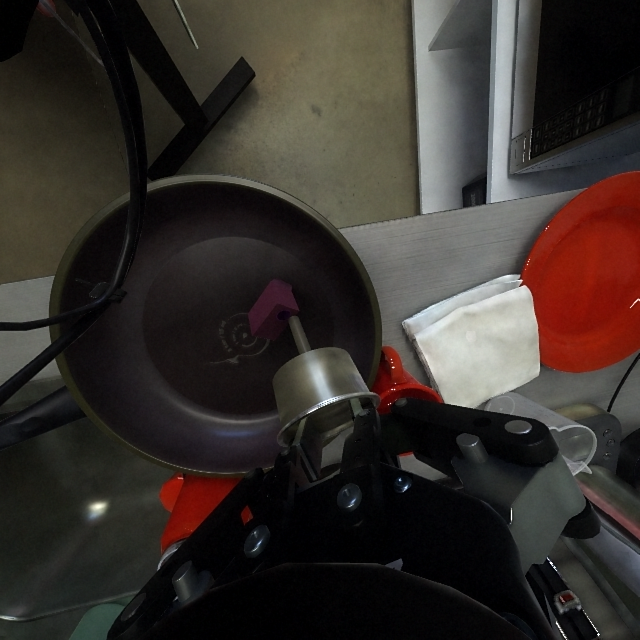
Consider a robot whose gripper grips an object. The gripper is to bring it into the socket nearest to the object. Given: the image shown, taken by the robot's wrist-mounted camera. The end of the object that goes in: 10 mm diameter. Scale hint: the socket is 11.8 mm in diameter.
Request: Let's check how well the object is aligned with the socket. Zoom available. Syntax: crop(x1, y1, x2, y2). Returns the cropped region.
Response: crop(250, 270, 350, 370)
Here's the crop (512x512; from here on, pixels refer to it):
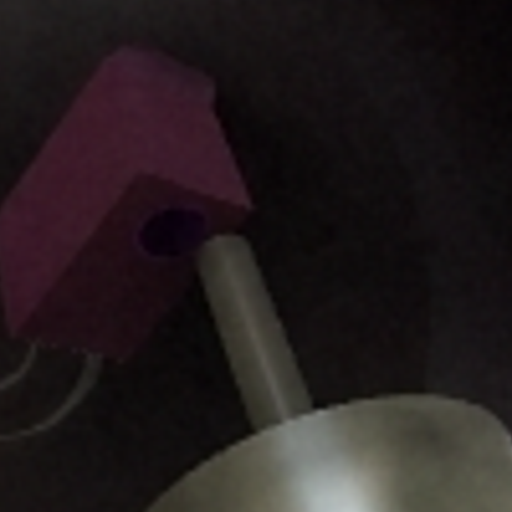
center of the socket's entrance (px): x=173, y=232
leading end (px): x=222, y=254
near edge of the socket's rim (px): x=165, y=209
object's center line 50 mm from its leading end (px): x=309, y=490
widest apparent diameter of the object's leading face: 57 px
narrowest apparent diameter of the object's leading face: 37 px
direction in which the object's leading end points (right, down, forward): [-0.34, -0.70, 0.63]
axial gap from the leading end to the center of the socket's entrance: 0.6 mm
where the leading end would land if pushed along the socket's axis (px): x=221, y=252
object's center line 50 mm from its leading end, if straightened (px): x=308, y=489
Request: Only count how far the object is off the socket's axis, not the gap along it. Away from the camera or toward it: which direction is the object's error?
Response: Away from the camera.
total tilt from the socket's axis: 1 degree
